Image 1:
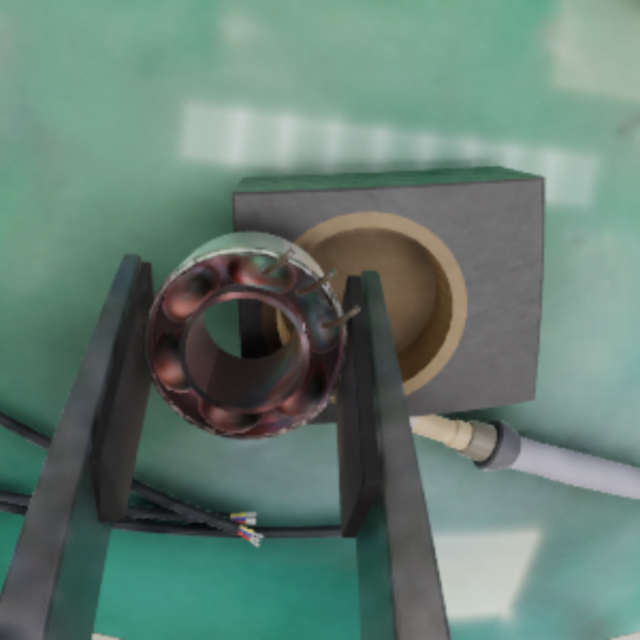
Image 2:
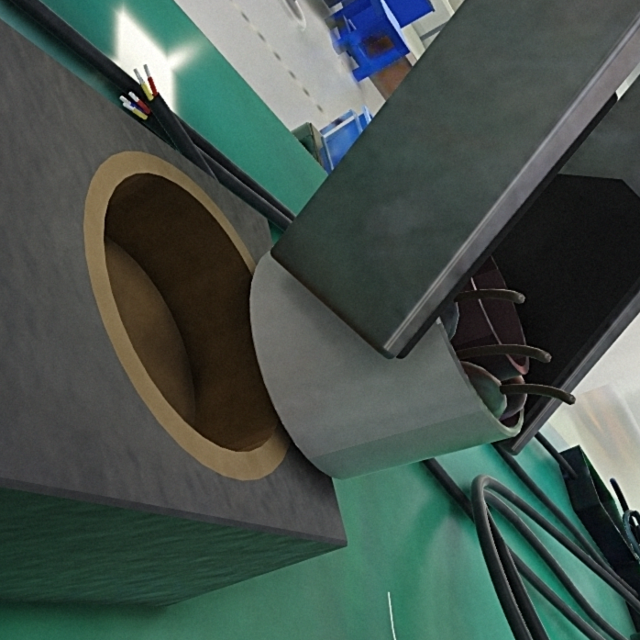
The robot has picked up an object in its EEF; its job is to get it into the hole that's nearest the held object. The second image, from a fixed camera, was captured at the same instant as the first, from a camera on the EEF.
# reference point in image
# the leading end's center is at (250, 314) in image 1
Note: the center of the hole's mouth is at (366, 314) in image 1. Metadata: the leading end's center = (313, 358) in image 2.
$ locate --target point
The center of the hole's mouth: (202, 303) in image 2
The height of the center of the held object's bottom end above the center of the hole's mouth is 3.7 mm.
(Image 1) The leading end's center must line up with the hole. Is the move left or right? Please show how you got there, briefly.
Leading end at (250, 314), hole at (366, 314)
Gap along the axis ≈ 3.7 mm
Pushed straight in, it lands at (251, 309)
Its miss has a component of 114.4 px left
Scale that way ≈ 3.65 px/mm
Offset = 114.4 / 3.65 = 31.3 mm
Final answer: Right
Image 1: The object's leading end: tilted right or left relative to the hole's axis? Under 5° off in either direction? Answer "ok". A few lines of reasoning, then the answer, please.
Leading end at (250, 314)
30 mm back along its center line: (245, 345)
If it were straight, that would be at (242, 357)
The difference has a component of 4.7 px right
At about 4.52 px/mm, that's 4.7 / 4.52 = 1.0 mm
Its rear end leans asin(1.0 / 30) = 2° that way, so its leading end points left
Final answer: ok
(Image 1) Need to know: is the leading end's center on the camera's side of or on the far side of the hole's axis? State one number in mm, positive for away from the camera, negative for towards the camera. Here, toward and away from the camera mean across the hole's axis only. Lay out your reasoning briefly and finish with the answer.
Image 1: leading end at (250, 314), hole at (366, 314)
Image 2: leading end at (313, 358), hole at (202, 303)
Let g be the gap along the axis, d the offset away from image 1's camera, and s the offset to the right in image 1
s ≈ -31.3 mm
In image 1 it looks -11.3 mm out along the axis: 0.35 g + 0.9 d + 0.25 s = -11.3
In image 2 it looks 14.8 mm out along the axis: 0.89 g + 0.21 d - 0.4 s = 14.8
Solving: g = 3.8 mm, d = -5.3 mm
Final answer: -5.3
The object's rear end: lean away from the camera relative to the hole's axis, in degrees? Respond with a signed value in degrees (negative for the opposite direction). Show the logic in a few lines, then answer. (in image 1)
Leading end at (250, 314)
30 mm back along its center line: (245, 345)
If it were straight, that would be at (242, 357)
The difference has a component of 11.2 px towards the camera
At about 4.15 px/mm, that's 11.2 / 4.15 = 2.7 mm
Its rear end leans asin(2.7 / 30) = 5° that way, so its leading end points away from the camera
Final answer: -5
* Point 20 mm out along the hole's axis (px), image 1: (376, 340)
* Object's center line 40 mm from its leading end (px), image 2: (512, 290)
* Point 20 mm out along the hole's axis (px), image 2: (303, 253)
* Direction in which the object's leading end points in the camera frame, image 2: [-0.82, 0.39, 0.42]
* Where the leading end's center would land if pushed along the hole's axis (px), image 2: (297, 365)
